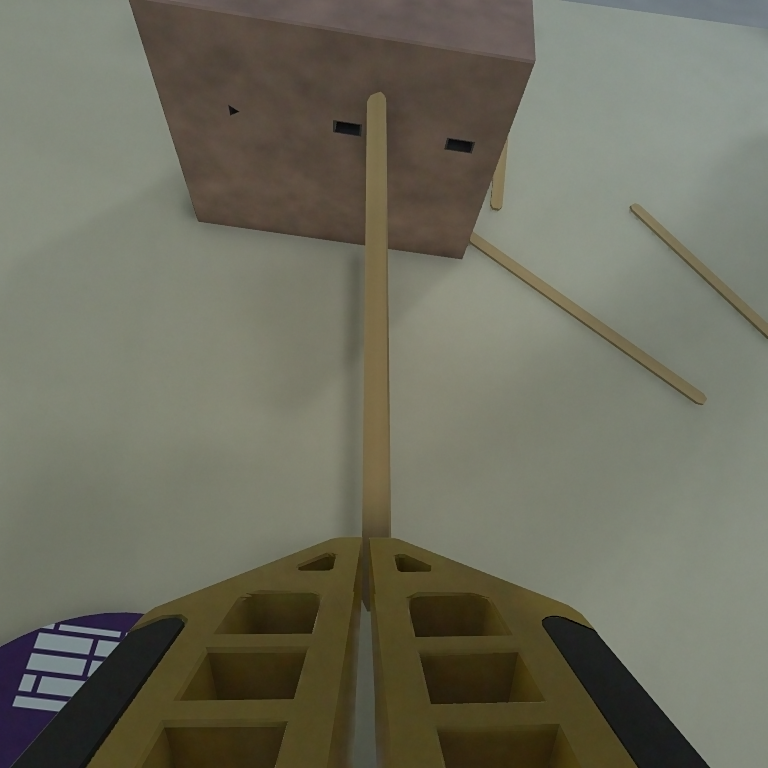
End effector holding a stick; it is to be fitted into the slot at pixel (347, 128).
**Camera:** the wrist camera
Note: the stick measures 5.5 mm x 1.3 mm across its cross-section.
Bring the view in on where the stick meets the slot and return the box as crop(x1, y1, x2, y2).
crop(250, 0, 520, 270)
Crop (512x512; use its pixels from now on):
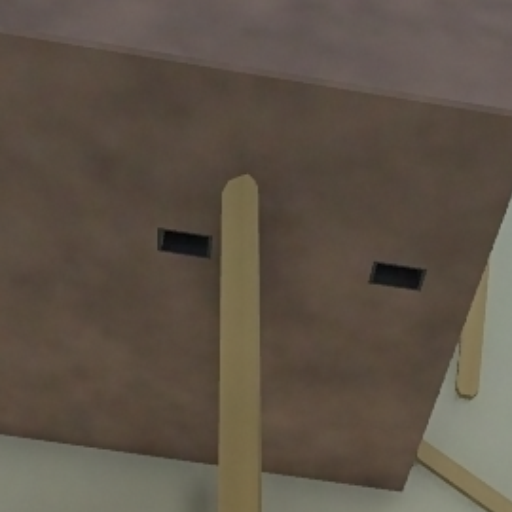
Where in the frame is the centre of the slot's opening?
[184, 243]
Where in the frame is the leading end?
[239, 180]
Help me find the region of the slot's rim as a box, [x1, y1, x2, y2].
[161, 229, 208, 256]
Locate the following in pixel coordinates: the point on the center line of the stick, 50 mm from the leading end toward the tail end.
[239, 432]
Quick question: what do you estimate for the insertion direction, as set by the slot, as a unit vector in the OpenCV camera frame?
[0.09, -0.90, 0.44]
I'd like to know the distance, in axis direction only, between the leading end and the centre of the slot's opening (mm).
8.5 mm
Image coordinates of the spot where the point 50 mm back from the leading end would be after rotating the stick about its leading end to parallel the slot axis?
[202, 426]
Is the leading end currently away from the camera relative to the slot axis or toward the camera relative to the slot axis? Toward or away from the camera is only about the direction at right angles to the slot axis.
toward
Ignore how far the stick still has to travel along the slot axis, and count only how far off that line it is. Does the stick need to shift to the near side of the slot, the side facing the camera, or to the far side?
far
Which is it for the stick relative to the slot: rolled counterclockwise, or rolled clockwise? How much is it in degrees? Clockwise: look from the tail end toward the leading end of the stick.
counterclockwise, 27.4°
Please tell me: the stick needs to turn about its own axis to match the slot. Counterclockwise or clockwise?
clockwise
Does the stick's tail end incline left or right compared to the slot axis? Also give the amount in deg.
right, 5.9°
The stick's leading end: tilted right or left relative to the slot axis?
left
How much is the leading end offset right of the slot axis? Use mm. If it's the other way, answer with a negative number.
7.2
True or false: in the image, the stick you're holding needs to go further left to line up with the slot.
True
